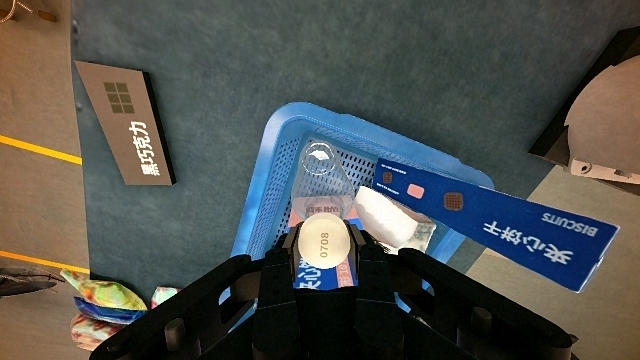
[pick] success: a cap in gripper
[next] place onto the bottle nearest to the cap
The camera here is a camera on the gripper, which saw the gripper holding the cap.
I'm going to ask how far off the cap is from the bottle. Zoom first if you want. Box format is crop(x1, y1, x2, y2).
crop(280, 170, 380, 270)
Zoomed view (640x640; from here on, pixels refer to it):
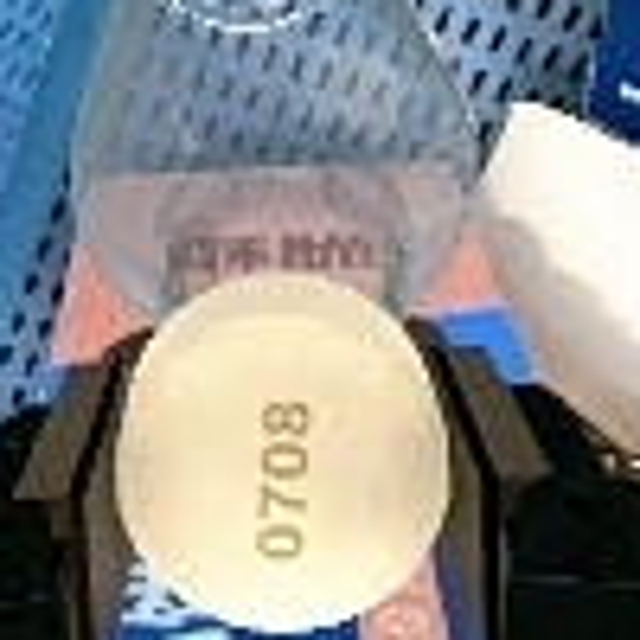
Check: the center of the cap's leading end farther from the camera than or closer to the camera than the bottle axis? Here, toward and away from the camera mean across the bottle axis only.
farther
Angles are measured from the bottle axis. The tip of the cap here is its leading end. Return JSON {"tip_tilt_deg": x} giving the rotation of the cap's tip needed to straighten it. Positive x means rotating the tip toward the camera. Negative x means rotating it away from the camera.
{"tip_tilt_deg": 12.6}
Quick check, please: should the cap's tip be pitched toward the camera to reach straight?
Yes
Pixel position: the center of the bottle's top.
(287,310)
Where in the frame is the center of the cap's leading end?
(280,414)
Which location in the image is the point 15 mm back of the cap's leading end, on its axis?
(283,475)
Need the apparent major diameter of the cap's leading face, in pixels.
304 px
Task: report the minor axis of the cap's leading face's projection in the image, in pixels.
284 px
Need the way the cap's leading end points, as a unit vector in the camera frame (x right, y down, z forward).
[0.00, -0.16, 0.99]
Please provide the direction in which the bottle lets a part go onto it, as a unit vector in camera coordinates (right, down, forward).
[-0.03, -0.37, 0.93]
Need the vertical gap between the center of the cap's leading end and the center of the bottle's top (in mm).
7 mm
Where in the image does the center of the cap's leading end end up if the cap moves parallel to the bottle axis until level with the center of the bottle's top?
(277,378)
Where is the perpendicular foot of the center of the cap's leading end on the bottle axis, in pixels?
(290,344)
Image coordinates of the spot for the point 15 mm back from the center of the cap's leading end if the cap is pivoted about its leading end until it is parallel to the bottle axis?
(286,501)
